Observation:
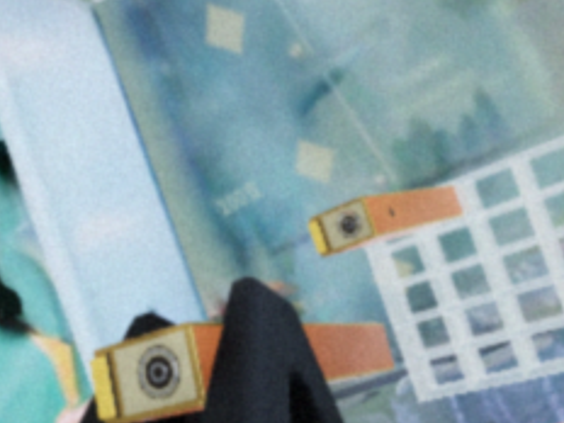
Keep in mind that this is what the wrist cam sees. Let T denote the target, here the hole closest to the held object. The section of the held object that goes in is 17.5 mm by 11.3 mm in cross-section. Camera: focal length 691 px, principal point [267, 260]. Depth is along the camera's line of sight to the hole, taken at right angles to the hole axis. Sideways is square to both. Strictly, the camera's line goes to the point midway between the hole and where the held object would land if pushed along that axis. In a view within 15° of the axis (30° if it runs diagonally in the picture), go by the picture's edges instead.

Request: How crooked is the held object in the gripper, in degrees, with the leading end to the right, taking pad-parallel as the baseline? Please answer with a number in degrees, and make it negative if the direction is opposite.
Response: 0
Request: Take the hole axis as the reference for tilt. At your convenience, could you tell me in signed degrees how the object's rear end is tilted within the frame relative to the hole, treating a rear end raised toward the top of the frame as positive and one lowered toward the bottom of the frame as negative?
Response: +8°
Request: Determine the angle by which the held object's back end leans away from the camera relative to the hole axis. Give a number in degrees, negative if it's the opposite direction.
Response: -11
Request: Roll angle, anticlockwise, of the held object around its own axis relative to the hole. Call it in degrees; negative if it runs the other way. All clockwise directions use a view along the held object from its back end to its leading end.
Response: -1
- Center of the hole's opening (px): [461, 287]
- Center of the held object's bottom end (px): [355, 354]
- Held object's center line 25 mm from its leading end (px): [313, 358]
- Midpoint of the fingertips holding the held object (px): [213, 306]
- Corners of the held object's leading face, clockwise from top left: [318, 339], [383, 322], [395, 369], [328, 384]
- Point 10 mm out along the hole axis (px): [451, 292]
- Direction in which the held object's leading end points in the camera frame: [0.47, 0.08, 0.88]
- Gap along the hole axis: 83.4 mm
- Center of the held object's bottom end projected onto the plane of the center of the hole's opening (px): [464, 295]
